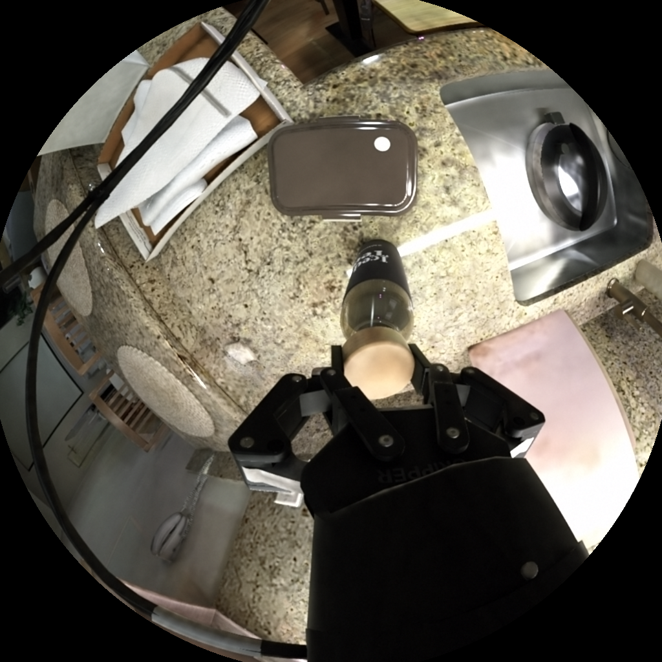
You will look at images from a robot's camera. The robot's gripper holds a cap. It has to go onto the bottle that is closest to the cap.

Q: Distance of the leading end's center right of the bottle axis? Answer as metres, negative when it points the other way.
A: -0.0007
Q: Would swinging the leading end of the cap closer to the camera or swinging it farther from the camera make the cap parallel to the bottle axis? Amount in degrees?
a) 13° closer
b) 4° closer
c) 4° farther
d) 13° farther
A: b
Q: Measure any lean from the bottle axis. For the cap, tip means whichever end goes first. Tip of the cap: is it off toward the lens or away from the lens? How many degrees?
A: Away from the lens, 4°
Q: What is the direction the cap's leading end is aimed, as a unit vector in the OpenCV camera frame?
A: [-0.01, -0.51, 0.86]
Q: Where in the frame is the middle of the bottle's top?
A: (375, 342)
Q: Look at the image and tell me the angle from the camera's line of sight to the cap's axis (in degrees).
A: 38°
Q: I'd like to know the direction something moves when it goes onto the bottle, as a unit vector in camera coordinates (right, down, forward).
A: [0.19, -0.57, 0.80]
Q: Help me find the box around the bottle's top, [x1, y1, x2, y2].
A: [350, 320, 401, 361]
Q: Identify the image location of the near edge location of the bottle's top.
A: (377, 319)
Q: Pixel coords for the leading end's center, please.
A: (374, 355)
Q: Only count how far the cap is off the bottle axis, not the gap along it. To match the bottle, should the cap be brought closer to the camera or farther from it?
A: Farther
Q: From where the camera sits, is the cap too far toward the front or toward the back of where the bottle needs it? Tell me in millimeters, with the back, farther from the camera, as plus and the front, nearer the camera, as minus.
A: -2.6 mm
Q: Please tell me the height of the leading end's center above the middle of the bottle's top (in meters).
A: 0.0192 m
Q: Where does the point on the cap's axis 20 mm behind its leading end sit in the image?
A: (378, 373)
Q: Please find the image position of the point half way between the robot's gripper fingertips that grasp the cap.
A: (372, 355)
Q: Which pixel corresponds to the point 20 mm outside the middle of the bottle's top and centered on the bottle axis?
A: (374, 358)
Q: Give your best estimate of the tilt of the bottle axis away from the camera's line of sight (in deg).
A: 37°
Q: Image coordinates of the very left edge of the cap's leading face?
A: (339, 357)
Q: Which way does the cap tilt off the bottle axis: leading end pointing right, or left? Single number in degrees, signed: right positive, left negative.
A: -11
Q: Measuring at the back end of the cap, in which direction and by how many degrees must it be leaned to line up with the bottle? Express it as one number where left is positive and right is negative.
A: +11°
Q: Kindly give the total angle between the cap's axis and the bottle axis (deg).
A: 12°
